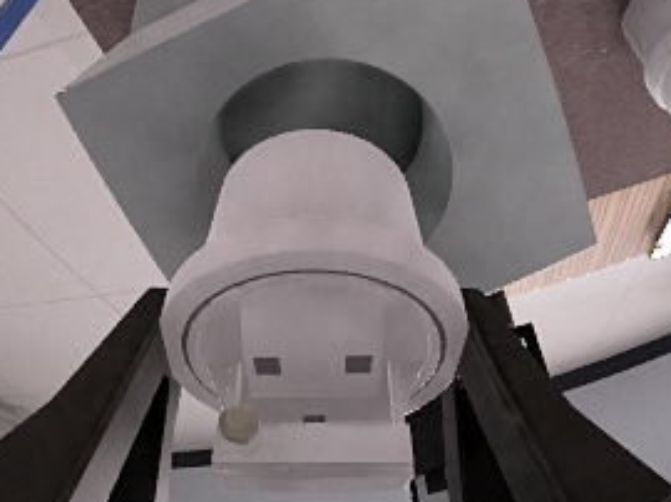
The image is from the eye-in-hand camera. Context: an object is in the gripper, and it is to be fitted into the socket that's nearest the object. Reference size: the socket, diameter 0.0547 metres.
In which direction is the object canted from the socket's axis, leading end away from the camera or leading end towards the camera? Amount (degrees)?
10° towards
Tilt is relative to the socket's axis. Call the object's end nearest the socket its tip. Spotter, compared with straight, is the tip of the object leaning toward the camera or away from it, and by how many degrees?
Toward the camera, 10°
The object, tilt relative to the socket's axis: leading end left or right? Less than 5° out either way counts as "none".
none
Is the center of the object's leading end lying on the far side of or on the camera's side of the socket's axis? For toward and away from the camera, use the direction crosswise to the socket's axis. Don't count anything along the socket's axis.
far side
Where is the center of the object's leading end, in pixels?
(315, 209)
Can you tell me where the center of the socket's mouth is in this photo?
(325, 183)
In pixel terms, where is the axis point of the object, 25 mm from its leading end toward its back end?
(314, 299)
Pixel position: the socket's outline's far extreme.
(330, 287)
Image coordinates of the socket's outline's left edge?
(197, 188)
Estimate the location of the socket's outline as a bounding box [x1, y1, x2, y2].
[197, 59, 453, 287]
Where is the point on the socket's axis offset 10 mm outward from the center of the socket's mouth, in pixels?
(327, 206)
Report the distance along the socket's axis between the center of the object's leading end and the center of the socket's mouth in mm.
4.9 mm
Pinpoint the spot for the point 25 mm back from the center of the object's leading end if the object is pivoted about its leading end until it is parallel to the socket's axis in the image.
(316, 279)
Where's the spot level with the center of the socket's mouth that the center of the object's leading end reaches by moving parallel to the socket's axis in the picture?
(314, 197)
